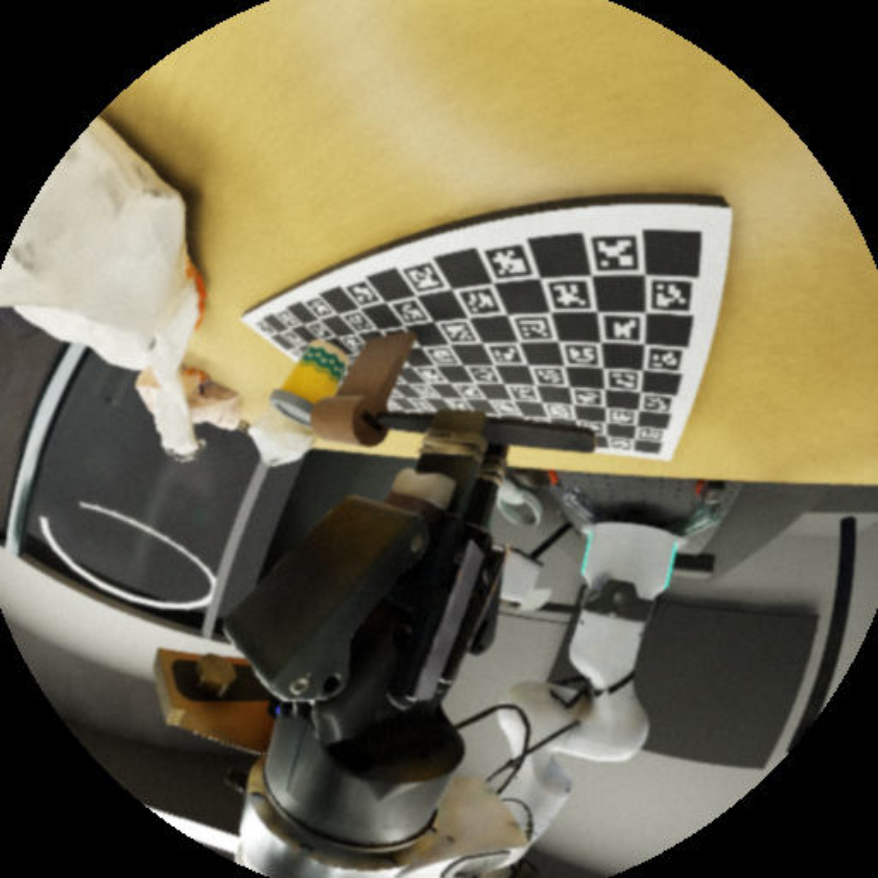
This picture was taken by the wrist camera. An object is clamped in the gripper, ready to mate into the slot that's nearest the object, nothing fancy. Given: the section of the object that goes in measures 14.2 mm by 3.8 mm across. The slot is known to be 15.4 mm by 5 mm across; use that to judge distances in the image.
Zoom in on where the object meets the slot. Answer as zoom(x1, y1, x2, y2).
zoom(290, 330, 470, 510)
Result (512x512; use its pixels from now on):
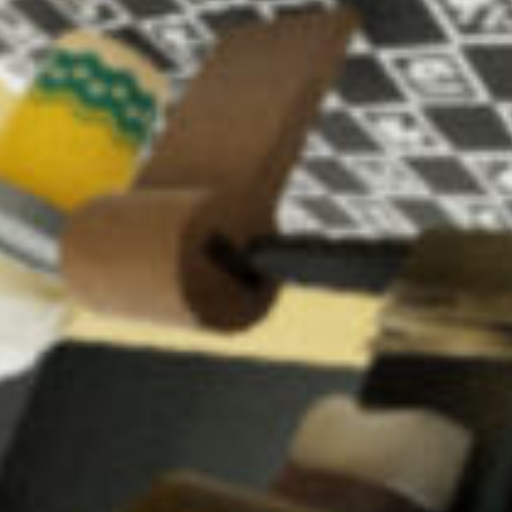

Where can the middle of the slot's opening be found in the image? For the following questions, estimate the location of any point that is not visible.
(234, 262)

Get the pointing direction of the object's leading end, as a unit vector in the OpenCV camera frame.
[-0.79, -0.10, 0.61]

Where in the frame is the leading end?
(260, 259)

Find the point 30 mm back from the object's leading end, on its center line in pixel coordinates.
(387, 271)

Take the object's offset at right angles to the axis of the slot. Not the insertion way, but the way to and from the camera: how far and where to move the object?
4.9 mm closer to the camera

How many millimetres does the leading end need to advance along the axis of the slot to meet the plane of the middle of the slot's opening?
1.4 mm

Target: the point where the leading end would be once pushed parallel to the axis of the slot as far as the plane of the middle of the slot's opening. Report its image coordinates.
(255, 259)

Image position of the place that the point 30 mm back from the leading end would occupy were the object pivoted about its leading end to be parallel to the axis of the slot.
(387, 267)

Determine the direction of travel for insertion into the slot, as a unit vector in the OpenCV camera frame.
[-0.79, -0.08, 0.61]
